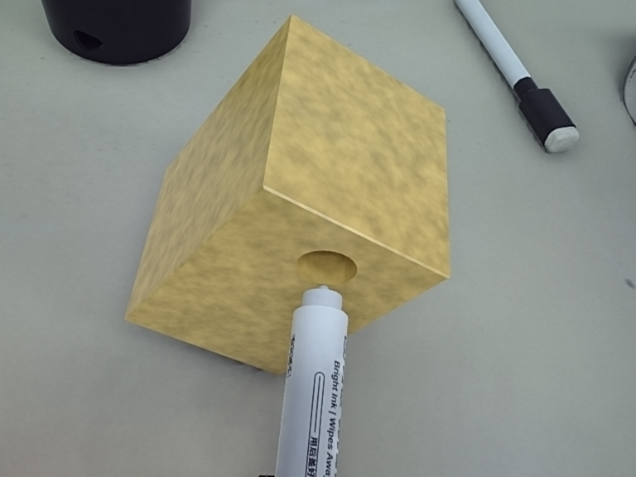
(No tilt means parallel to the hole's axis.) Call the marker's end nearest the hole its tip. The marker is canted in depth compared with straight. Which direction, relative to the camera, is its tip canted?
Toward the camera
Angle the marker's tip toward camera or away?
away
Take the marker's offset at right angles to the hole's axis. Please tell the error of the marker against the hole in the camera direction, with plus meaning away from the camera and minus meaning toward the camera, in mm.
+4.2 mm
